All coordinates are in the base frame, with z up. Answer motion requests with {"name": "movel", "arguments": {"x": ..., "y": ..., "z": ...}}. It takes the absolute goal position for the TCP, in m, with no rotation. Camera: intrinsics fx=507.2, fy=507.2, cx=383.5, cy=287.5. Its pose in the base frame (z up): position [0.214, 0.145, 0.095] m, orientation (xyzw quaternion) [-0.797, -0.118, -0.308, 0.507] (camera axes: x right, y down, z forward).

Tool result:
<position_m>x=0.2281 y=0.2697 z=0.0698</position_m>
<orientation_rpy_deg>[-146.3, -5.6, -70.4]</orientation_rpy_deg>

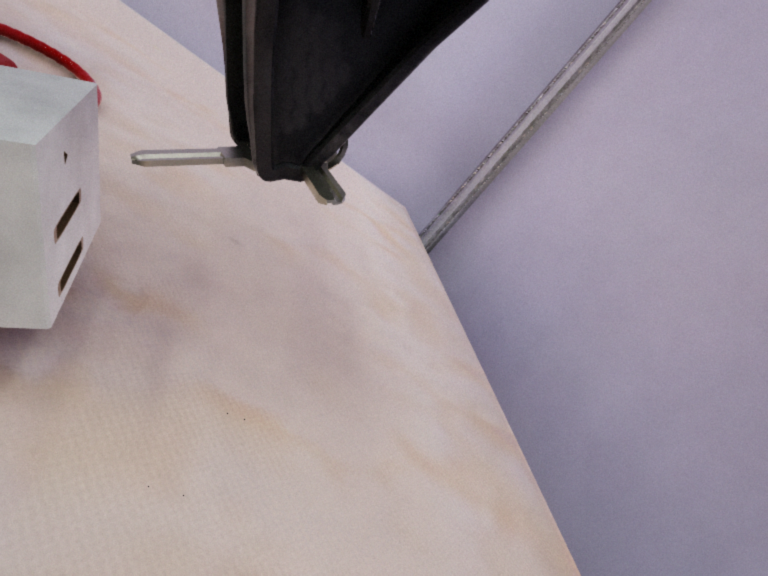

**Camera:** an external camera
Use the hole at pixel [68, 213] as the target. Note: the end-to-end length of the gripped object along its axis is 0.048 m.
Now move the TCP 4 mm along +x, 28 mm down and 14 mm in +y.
{"name": "movel", "arguments": {"x": 0.2321, "y": 0.2837, "z": 0.0418}}

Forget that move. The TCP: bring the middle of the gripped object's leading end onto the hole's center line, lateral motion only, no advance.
{"name": "movel", "arguments": {"x": 0.2336, "y": 0.2627, "z": 0.0605}}
